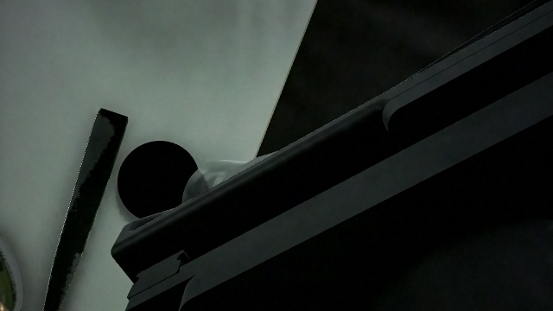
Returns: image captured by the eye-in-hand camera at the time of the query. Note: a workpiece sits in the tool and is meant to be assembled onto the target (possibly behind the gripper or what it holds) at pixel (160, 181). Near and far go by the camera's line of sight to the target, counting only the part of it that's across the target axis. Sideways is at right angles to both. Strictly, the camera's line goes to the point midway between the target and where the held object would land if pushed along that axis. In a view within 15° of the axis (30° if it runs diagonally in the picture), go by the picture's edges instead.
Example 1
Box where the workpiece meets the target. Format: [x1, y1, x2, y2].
[50, 40, 290, 280]
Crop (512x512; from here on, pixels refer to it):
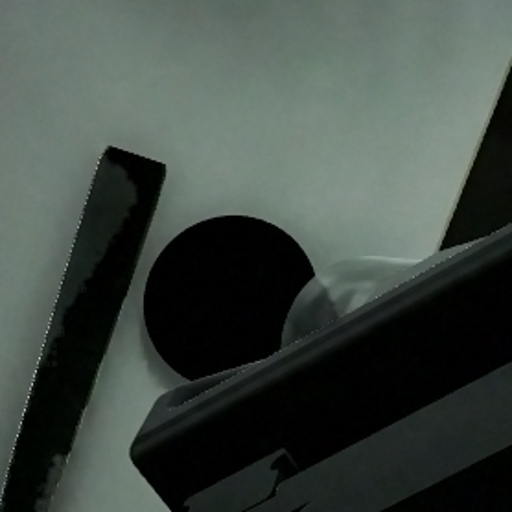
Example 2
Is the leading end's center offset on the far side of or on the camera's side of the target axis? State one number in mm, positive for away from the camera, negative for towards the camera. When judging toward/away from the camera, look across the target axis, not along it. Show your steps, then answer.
Leading end at (367, 346), target at (234, 303)
Gap along the axis ≈ 20.5 mm
Pushed straight on, it lands at (333, 328)
Its miss has a component of 99.1 px away from the camera
Scale that way ≈ 5.07 px/mm
Offset = 99.1 / 5.07 = 19.5 mm
=> +19.5
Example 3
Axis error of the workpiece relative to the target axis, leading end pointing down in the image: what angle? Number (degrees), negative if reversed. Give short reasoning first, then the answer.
Leading end at (367, 346)
10 mm back along its center line: (390, 351)
If it were straight, that would be at (385, 355)
The difference has a component of 5.3 px up in the image
At about 5.91 px/mm, that's 5.3 / 5.91 = 0.9 mm
Its back end leans asin(0.9 / 10) = 5° that way, so its leading end points down in the image
=> +5
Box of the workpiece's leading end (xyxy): [281, 256, 447, 435]
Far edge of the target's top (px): (308, 342)
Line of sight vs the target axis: 14 degrees
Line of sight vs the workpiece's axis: 24 degrees
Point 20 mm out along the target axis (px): (259, 317)
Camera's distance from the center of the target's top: 22.8 cm
